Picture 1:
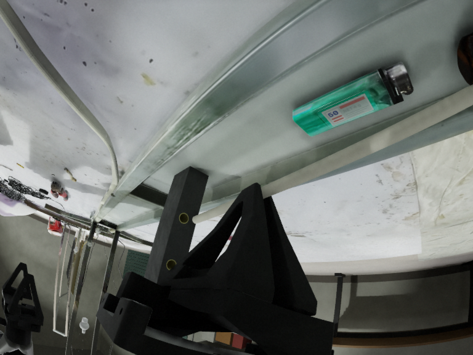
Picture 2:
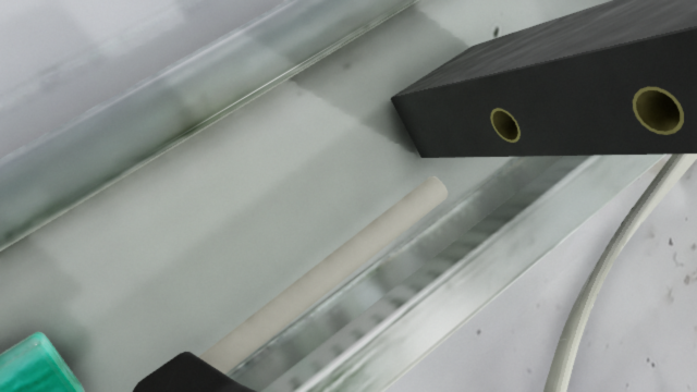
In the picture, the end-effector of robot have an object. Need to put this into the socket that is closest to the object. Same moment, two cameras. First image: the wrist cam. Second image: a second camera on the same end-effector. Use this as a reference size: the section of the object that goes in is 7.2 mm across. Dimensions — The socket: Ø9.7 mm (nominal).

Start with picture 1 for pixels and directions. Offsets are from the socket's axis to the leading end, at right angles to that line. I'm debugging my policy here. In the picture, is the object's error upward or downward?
Downward
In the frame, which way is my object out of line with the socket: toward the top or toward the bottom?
bottom
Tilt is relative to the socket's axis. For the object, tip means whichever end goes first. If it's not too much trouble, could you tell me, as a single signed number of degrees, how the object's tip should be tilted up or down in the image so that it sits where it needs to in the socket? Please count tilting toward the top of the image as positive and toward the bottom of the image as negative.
+6°
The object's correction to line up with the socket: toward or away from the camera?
Away
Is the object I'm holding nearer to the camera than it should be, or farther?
It's nearer than it should be.
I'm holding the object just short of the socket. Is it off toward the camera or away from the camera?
It's off toward the camera.
